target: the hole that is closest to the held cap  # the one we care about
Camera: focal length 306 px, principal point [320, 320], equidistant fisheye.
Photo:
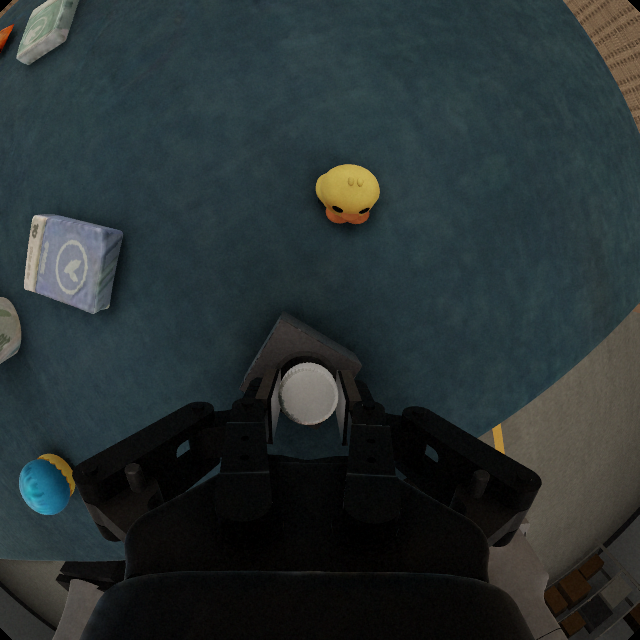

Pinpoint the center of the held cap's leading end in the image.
[308, 390]

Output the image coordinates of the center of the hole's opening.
[305, 382]

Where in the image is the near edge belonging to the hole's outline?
[303, 355]

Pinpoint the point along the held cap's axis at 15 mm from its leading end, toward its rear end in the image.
[308, 396]

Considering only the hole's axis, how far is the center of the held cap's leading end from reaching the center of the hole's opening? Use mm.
7 mm

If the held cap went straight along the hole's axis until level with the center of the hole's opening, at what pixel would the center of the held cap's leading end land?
[307, 384]

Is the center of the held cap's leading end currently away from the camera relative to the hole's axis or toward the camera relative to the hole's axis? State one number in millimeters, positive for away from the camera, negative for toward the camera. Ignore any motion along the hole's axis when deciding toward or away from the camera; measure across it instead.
+2

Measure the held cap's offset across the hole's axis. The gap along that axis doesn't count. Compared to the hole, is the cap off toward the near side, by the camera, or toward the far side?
Toward the far side, 2 mm.

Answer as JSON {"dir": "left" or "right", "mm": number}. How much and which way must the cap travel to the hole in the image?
{"dir": "left", "mm": 1}

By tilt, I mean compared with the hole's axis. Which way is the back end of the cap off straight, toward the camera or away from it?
Toward the camera, by 13°.
